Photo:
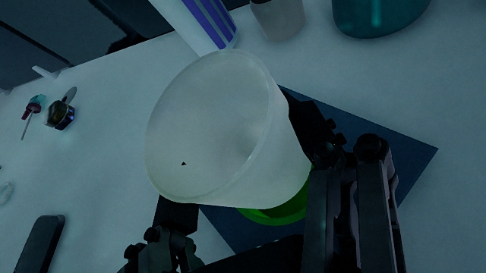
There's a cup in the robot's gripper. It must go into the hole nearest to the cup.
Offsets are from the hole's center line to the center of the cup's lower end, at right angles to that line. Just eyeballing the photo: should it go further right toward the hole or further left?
It should go further right.
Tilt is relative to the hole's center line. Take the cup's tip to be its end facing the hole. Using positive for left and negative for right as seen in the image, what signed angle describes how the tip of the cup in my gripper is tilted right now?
-2°
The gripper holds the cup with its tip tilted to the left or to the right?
The tip is tilted to the right.
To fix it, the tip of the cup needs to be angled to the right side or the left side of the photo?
It needs to be angled to the left side.
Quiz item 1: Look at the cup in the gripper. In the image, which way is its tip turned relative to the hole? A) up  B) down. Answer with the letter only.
A
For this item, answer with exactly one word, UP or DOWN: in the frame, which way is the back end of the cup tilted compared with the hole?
DOWN
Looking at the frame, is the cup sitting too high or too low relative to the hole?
Too high
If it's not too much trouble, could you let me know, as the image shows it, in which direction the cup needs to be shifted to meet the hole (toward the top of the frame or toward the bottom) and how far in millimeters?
Toward the bottom of the frame, 4 mm
